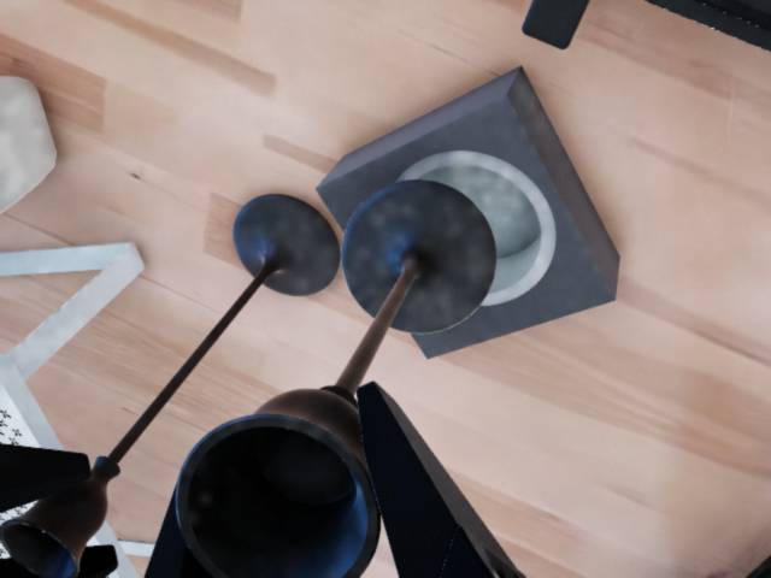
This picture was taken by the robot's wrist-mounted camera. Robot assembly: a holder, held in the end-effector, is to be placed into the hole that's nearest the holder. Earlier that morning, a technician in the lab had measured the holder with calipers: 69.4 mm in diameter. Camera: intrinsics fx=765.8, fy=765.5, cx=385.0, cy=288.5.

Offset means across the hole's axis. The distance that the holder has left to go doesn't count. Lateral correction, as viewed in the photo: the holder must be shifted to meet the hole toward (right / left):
Right
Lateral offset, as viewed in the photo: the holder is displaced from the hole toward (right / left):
Left
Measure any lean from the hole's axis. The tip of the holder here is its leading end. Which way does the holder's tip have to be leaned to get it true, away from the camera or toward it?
Toward
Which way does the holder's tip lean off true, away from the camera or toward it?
Away
